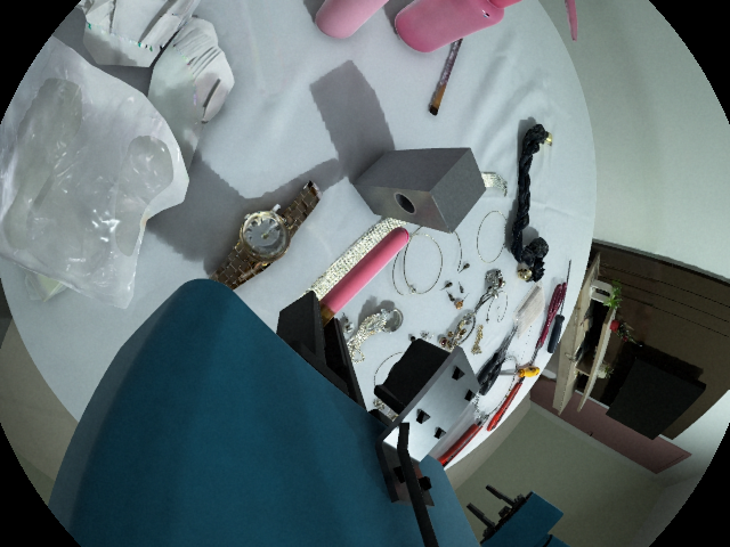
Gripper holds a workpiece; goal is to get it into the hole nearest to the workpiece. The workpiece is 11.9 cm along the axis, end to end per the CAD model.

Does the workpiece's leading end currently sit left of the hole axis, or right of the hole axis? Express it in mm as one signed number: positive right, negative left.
+11.7

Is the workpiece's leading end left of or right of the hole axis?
right

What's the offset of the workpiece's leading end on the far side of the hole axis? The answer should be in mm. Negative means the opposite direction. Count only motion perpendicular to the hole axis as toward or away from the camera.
+12.8

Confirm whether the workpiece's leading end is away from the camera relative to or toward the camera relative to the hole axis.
away

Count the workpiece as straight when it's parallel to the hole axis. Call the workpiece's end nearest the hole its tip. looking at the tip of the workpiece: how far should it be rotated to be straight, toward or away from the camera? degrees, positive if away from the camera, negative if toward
-7°

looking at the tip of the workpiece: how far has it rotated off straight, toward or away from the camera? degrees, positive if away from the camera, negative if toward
+7°

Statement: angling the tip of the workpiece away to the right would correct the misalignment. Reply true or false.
false

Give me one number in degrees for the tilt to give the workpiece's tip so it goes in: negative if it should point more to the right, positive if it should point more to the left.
+3°

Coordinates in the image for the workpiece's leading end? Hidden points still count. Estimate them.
(405, 230)

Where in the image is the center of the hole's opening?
(405, 203)

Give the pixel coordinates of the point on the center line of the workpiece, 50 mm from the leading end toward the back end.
(351, 283)

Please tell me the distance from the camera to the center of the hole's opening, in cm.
16.8 cm

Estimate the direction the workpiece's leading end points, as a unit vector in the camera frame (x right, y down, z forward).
[0.68, -0.68, 0.28]

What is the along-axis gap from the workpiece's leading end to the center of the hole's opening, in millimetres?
8.0 mm

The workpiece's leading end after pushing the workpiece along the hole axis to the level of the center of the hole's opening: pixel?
(413, 222)
